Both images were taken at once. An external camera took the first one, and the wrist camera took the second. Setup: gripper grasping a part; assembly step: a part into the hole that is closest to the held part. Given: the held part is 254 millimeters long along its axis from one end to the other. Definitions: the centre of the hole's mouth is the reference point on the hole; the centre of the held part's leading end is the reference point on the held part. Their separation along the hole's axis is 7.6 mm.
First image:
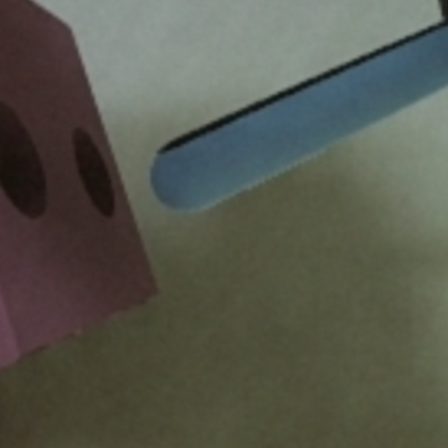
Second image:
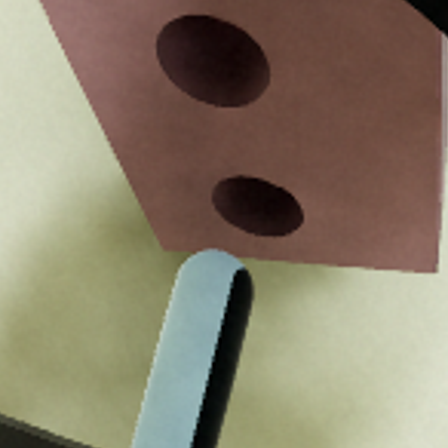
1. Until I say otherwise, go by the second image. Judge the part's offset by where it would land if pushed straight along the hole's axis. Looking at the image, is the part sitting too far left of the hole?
Yes
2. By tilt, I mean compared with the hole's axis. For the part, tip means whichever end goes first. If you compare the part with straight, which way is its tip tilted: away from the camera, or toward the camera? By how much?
Away from the camera, 9 degrees
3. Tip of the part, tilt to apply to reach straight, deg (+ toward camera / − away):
9°
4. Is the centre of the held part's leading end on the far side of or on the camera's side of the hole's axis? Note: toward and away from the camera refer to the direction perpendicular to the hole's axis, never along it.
Far side
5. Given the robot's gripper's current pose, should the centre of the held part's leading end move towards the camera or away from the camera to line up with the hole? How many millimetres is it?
Towards, 7 mm
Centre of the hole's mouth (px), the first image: (94, 172)
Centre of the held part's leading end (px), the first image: (155, 190)
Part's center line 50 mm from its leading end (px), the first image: (422, 70)
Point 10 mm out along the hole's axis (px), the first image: (150, 152)
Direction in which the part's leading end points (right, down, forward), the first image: [-0.90, 0.41, 0.14]
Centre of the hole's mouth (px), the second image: (257, 208)
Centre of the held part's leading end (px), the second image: (222, 260)
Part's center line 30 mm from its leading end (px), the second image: (179, 410)
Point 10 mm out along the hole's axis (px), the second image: (244, 257)
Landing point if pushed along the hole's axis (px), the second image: (232, 224)
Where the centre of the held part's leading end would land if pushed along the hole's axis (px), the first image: (114, 205)
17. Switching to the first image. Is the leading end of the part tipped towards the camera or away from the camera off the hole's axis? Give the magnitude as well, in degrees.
Away, 8 degrees
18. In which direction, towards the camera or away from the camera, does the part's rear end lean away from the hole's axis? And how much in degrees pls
Towards, 8 degrees
